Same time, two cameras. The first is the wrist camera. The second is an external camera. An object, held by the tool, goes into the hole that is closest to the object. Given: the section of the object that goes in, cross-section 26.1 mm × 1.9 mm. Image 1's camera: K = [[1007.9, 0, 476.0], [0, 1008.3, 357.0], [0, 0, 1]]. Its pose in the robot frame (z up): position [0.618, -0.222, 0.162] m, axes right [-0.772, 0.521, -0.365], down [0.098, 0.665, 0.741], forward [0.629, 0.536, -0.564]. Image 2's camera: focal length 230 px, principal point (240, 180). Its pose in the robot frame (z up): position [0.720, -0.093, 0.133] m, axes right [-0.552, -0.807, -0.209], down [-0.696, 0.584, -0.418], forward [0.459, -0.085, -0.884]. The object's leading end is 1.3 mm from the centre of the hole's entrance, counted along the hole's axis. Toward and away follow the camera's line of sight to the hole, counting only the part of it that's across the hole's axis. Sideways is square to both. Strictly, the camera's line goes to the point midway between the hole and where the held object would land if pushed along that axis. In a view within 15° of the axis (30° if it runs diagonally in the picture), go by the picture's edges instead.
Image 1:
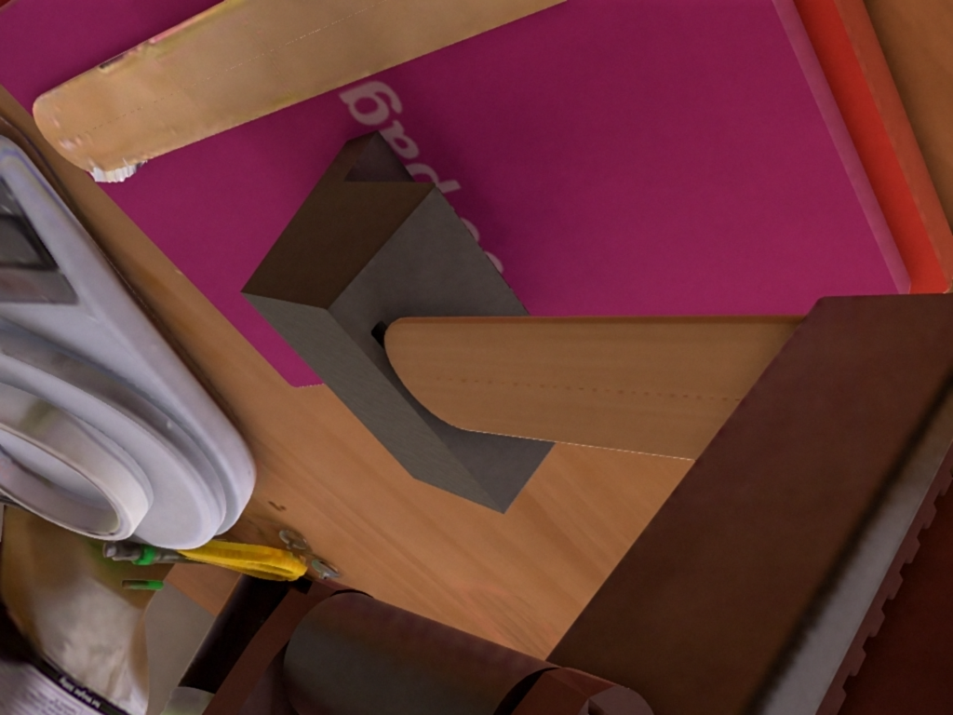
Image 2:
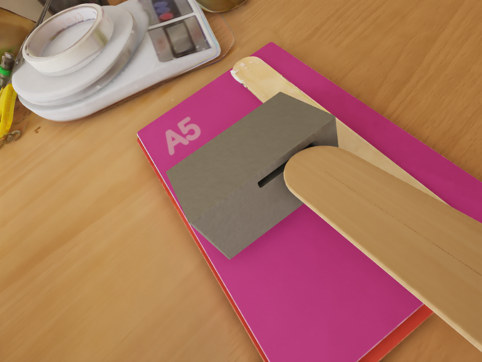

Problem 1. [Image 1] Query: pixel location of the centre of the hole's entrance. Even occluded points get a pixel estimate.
(415, 373)
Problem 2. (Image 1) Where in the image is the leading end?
(399, 372)
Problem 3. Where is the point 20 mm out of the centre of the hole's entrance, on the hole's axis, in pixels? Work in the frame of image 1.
(477, 388)
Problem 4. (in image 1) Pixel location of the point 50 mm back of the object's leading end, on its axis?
(581, 386)
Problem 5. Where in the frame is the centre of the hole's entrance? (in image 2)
(288, 164)
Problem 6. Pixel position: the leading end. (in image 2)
(296, 154)
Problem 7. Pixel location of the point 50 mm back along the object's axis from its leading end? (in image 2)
(450, 258)
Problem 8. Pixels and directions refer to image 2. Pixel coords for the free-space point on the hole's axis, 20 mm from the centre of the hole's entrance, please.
(326, 194)
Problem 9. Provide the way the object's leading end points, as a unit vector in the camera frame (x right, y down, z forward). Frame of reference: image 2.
[-0.54, -0.54, 0.64]
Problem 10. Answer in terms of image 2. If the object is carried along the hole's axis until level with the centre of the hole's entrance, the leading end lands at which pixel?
(294, 152)
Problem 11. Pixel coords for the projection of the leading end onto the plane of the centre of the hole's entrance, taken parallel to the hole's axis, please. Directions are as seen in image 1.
(395, 371)
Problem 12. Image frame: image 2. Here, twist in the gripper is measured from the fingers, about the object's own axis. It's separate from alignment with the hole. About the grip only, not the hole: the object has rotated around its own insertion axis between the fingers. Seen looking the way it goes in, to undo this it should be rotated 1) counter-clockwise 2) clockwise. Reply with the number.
1
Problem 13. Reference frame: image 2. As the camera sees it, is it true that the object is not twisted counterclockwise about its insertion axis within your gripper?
Yes
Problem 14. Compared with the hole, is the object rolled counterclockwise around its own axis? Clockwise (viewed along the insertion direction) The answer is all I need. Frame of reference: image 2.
No
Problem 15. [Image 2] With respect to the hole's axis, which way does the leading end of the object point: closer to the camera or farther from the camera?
Closer
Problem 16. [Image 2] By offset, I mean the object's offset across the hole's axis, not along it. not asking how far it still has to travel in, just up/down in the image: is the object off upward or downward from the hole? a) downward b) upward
b
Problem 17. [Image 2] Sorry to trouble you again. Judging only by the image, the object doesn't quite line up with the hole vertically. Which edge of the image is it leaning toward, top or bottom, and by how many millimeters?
Top, 4.7 mm
